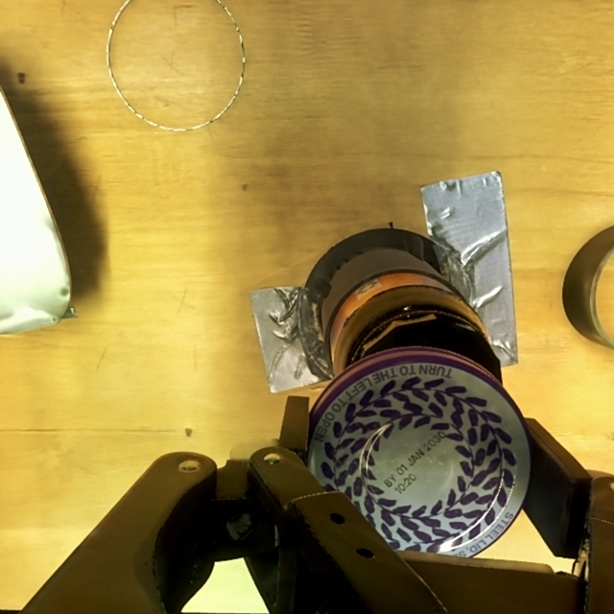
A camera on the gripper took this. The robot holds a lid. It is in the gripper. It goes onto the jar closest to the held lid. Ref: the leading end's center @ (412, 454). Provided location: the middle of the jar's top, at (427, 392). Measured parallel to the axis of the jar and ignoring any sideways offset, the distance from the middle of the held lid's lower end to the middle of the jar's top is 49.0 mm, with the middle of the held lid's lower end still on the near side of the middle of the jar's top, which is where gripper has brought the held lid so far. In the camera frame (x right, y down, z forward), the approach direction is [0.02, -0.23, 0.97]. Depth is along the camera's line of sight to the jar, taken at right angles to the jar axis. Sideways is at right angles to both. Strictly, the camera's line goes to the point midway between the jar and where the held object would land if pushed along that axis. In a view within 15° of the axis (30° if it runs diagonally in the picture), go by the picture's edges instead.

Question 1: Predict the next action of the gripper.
Swing the lid's back end 3 degrees away from the viewer, pivoting on its leading end. Move the lid 13.0 mm to the right and 7.2 mm away from the viewer. Then push it straight on.
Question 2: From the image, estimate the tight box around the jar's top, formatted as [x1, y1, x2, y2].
[350, 318, 504, 461]
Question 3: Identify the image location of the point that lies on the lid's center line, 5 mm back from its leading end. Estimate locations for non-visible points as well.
(415, 462)
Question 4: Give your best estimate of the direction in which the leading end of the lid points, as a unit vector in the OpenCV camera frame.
[0.03, -0.18, 0.98]
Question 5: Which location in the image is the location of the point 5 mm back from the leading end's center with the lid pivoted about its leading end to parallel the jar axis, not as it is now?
(415, 463)
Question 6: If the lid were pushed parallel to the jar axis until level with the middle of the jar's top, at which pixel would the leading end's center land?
(389, 389)
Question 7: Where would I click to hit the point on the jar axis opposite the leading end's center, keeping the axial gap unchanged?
(462, 458)
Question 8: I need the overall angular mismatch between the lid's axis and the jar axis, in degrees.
3 degrees
